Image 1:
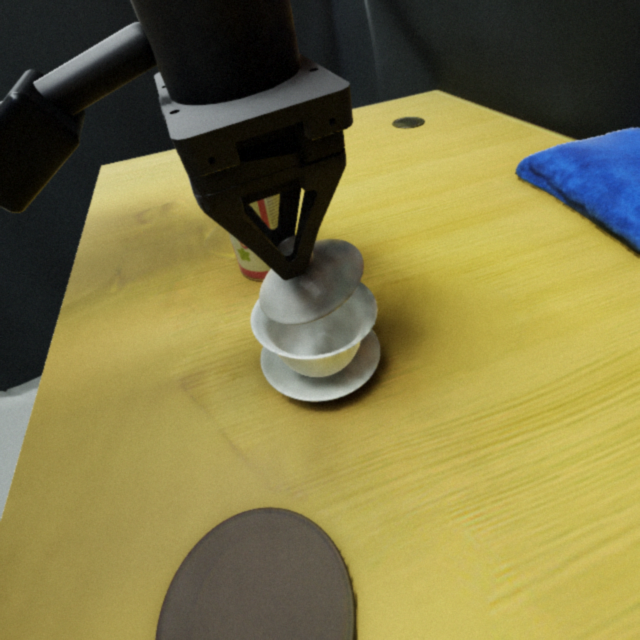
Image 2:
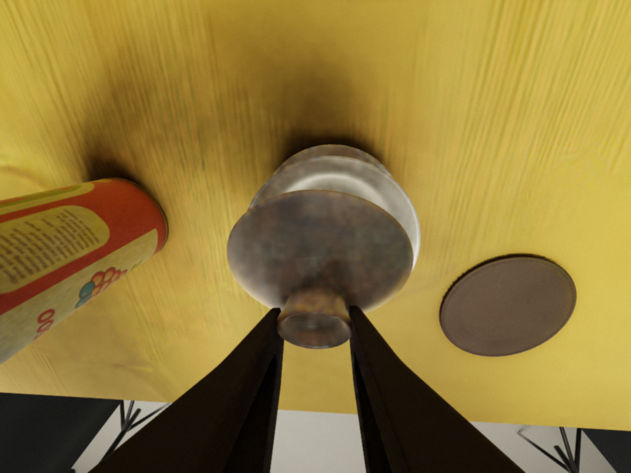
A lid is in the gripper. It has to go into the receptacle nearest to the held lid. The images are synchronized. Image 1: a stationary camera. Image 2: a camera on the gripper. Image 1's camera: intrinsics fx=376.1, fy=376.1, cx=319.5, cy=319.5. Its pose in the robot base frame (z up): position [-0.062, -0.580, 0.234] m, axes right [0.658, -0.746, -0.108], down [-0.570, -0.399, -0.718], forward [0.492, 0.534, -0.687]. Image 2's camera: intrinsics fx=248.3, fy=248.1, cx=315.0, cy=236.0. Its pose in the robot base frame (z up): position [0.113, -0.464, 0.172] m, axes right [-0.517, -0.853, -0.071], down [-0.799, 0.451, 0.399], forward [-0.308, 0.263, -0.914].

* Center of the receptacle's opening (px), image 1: (313, 310)
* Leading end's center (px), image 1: (310, 280)
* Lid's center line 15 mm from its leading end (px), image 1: (300, 264)
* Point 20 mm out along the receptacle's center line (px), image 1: (309, 287)
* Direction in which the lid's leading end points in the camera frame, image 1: [0.38, 0.60, 0.70]
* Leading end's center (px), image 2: (318, 266)
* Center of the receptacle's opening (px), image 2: (330, 247)
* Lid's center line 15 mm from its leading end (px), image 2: (316, 297)
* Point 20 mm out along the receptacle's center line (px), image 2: (329, 268)
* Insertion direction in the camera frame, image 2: [0.07, -0.40, 0.91]
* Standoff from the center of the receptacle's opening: 22.3 mm
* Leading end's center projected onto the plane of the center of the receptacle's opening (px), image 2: (321, 243)
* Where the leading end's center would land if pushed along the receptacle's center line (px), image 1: (314, 305)
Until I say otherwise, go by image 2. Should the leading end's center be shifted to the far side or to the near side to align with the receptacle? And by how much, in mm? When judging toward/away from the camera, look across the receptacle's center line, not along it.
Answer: 1.6 mm to the far side
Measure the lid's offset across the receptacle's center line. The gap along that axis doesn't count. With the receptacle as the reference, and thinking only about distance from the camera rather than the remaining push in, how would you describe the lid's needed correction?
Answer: Further from the camera
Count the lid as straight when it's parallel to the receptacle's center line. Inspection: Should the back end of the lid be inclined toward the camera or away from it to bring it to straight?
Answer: The back end should be inclined 17° toward the camera.
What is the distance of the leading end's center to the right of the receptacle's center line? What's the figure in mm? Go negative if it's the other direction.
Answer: -4.5
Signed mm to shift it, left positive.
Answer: -4.5 mm
